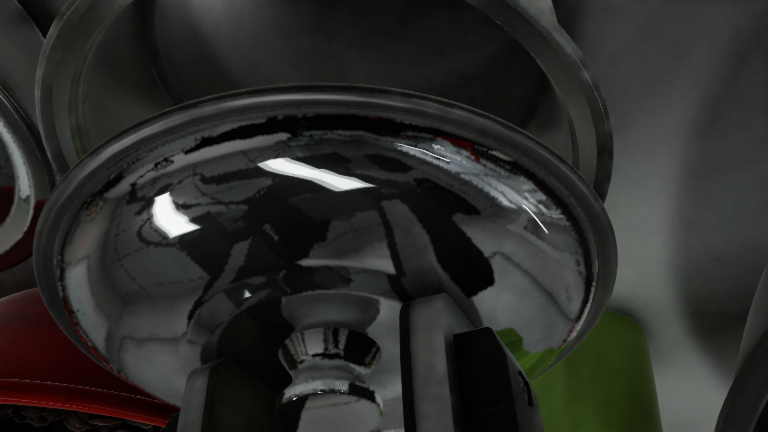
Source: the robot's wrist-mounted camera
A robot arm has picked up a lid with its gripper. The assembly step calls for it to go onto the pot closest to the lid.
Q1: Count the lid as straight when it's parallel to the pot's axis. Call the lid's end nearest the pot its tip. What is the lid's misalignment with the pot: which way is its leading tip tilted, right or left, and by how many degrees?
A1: Left, 6.4 degrees
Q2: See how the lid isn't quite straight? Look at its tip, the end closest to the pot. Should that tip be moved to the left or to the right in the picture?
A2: Right
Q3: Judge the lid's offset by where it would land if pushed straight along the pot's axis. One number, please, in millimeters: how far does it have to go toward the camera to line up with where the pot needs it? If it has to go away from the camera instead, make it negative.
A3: +6 mm
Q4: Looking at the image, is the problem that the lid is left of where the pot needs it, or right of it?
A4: It's right of it.
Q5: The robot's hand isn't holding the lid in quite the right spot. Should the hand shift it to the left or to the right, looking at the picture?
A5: It should shift it to the left.
